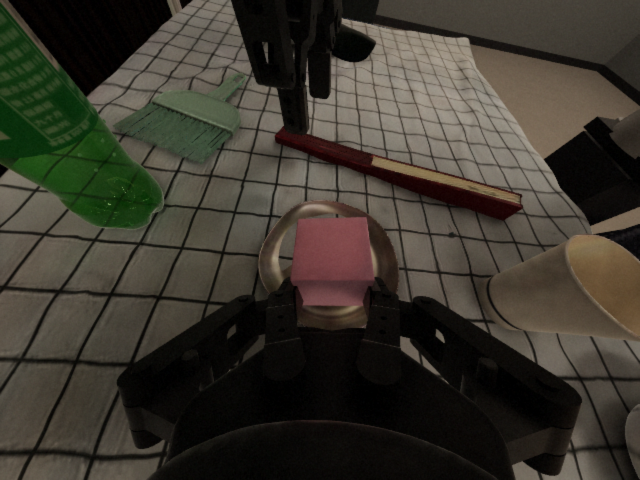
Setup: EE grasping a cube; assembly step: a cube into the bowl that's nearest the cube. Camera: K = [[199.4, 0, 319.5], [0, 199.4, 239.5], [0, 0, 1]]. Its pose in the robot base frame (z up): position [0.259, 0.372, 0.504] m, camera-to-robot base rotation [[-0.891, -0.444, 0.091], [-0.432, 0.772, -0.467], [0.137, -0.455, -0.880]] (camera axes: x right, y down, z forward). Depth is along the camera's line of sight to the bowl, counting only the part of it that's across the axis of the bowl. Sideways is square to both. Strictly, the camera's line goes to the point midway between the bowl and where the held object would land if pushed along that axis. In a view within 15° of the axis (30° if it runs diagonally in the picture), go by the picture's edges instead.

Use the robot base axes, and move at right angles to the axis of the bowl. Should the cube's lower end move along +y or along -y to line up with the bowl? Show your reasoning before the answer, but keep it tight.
Move right ≈ -11.1 mm, along [-1.00, 0.04, 0.00]
Move to the far side ≈ 23.1 mm, along [-0.04, -1.00, 0.00]
y: -11.1 × 0.04 + 23.1 × -1.0 = -23.5 mm
Answer: -y
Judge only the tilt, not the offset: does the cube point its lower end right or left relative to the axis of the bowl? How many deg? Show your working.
Lower end at (332, 276)
50 mm back along its center line: (331, 244)
If it were straight, that would be at (347, 254)
The difference has a component of 18.4 px left
At about 1.53 px/mm, that's 18.4 / 1.53 = 12.0 mm
Its upper end leans asin(12.0 / 50) = 14° that way, so its lower end points right
Answer: Right, 14°
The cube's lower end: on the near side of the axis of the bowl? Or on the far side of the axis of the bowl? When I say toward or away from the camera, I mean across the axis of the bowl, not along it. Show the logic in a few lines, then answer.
Lower end at (332, 276), bowl at (330, 255)
Gap along the axis ≈ 13.7 mm
Pushed straight in, it lands at (329, 281)
Its miss has a component of 22.5 px to the near side
Scale that way ≈ 0.97 px/mm
Offset = 22.5 / 0.97 = 23.2 mm
Answer: Near side
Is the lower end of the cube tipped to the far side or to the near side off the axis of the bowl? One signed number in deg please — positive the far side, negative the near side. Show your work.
Lower end at (332, 276)
50 mm back along its center line: (331, 244)
If it were straight, that would be at (347, 254)
The difference has a component of 1.9 px to the far side
At about 1.35 px/mm, that's 1.9 / 1.35 = 1.4 mm
Its upper end leans asin(1.4 / 50) = 2° that way, so its lower end points to the near side
Answer: -2
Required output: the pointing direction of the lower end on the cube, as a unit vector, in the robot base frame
[-0.24, 0.04, -0.97]
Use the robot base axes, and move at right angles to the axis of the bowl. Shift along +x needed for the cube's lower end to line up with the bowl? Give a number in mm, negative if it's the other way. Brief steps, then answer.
Move right ≈ -11.1 mm, along [-1.00, 0.04, 0.00]
Move to the far side ≈ 23.1 mm, along [-0.04, -1.00, 0.00]
x: -11.1 × -1.0 + 23.1 × -0.04 = 10.2 mm
Answer: 10.2
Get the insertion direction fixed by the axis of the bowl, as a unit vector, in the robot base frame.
[0.00, 0.00, -1.00]
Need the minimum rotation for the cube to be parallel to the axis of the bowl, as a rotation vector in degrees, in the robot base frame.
[-2, -14, 0]
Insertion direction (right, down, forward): [-0.14, 0.46, 0.88]
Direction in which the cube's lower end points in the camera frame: [0.06, 0.58, 0.81]
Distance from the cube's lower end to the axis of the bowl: 25.6 mm
